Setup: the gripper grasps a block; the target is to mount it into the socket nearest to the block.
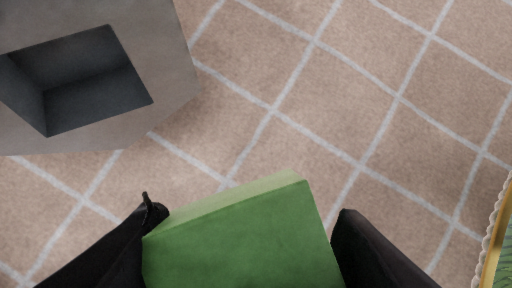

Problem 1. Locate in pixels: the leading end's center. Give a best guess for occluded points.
(225, 195)

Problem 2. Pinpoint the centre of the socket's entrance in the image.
(73, 88)

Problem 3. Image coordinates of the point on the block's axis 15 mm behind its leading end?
(247, 257)

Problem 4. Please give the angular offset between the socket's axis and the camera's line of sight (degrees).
49

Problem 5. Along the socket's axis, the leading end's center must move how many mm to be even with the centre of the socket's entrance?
47.7 mm

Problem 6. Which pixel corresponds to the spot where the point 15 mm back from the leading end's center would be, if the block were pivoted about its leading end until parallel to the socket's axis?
(246, 258)

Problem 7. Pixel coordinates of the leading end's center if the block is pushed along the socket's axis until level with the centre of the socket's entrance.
(176, 48)

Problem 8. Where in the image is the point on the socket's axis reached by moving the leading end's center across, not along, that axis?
(95, 247)

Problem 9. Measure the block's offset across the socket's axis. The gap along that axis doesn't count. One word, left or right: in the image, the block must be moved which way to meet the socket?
left

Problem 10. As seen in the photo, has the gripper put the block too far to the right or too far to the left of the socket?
It has put it too far to the right.

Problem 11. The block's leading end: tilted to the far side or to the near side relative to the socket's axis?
near side

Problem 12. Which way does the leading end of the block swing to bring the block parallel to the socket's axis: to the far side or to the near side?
far side

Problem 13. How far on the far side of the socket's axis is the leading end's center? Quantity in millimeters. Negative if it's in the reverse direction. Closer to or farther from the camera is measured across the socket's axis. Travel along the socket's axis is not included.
-10.2

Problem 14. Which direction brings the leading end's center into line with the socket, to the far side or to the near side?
far side

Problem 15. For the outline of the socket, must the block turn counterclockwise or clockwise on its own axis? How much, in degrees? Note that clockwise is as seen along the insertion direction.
6° clockwise

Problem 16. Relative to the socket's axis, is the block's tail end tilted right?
yes

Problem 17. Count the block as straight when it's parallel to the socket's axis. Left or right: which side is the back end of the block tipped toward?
Right

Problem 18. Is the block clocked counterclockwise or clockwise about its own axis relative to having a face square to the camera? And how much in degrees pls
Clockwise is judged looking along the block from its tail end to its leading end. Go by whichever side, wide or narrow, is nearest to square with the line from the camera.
8° counterclockwise
